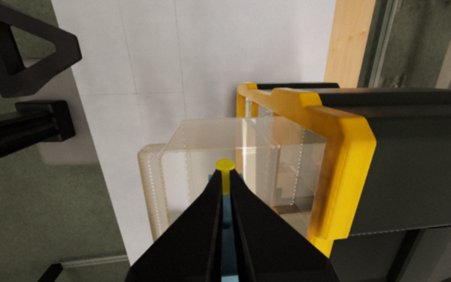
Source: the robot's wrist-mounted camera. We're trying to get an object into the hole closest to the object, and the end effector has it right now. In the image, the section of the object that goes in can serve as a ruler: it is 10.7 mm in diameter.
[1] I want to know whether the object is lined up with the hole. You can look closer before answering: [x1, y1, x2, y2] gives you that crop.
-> [170, 140, 290, 260]
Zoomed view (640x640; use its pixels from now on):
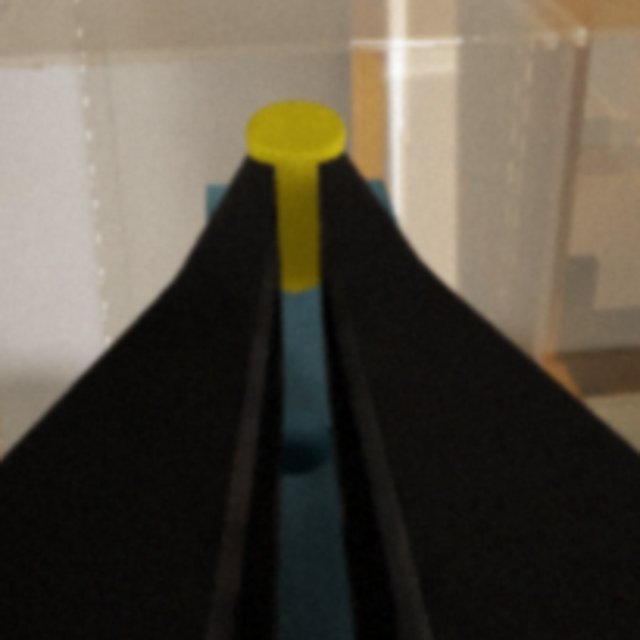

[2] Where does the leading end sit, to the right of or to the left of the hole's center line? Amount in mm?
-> 0 mm

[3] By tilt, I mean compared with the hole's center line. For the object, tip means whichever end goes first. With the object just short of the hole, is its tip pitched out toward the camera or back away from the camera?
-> Back away from the camera

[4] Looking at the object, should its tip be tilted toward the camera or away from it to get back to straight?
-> toward

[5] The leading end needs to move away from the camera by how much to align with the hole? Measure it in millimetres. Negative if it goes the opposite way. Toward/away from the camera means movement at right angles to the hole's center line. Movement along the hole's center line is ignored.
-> 0

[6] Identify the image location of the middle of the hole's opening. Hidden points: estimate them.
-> [291, 440]

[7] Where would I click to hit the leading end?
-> [294, 281]

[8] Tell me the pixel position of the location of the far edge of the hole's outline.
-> [291, 408]

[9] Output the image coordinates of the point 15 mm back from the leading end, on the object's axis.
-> [295, 188]

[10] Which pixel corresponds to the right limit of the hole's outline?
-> [334, 441]

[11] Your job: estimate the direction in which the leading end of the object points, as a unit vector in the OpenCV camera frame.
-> [-0.01, 0.88, 0.47]

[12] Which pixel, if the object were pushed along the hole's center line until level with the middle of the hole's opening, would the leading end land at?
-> [291, 437]

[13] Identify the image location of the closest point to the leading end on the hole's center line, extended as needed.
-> [294, 283]

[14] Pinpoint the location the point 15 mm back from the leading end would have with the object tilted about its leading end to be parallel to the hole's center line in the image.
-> [297, 178]
